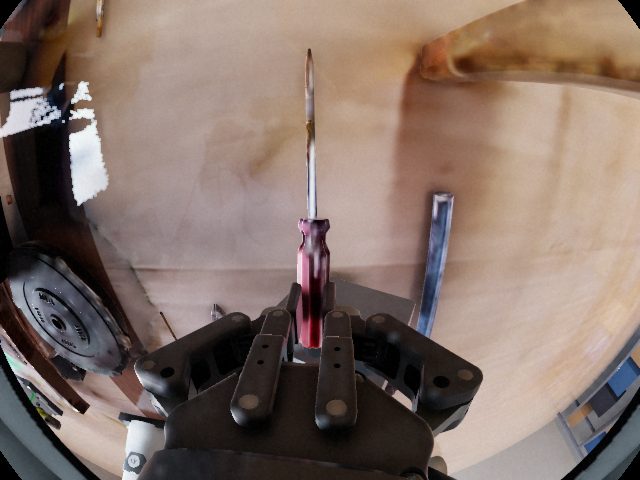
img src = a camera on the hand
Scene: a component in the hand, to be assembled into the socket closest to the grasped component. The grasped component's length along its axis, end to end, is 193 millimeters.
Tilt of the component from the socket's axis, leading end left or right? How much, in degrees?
Left, 3°

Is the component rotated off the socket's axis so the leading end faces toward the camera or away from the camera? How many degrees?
Toward, 19°

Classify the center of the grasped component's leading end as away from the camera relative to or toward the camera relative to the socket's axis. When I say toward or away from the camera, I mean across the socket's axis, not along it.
Toward

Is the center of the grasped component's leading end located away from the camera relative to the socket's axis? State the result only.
No

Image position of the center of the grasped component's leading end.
(313, 343)

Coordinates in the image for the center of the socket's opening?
(318, 345)

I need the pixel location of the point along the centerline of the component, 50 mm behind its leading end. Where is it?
(312, 273)

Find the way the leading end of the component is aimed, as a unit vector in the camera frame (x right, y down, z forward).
[-0.01, 0.98, 0.18]

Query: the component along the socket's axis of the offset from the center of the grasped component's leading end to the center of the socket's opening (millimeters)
14 mm

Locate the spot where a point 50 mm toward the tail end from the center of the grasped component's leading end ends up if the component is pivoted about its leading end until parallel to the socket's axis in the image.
(309, 287)

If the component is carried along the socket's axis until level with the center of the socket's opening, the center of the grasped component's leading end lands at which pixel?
(313, 355)
